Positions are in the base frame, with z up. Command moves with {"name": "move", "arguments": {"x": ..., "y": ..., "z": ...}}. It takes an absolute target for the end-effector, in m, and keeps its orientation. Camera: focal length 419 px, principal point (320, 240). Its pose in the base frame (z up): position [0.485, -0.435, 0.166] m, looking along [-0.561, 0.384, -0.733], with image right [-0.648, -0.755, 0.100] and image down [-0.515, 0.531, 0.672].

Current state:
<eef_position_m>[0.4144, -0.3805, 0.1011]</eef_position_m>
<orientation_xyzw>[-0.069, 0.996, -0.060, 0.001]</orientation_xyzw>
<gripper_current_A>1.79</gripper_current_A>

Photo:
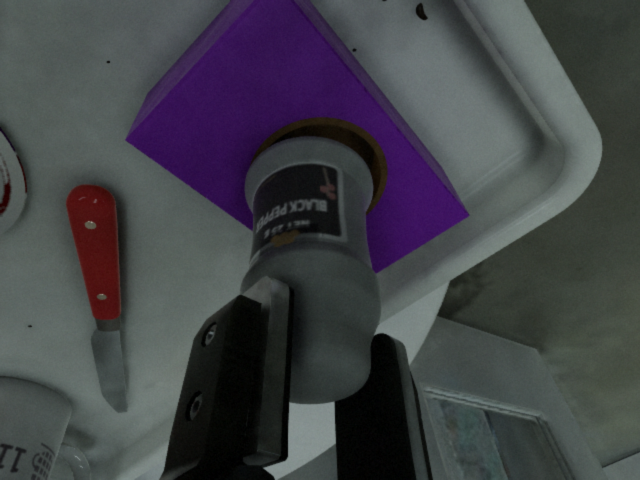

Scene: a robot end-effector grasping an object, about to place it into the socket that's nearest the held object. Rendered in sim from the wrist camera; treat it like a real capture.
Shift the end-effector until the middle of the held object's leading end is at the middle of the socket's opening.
{"name": "move", "arguments": {"x": 0.4115, "y": -0.3830, "z": 0.0968}}
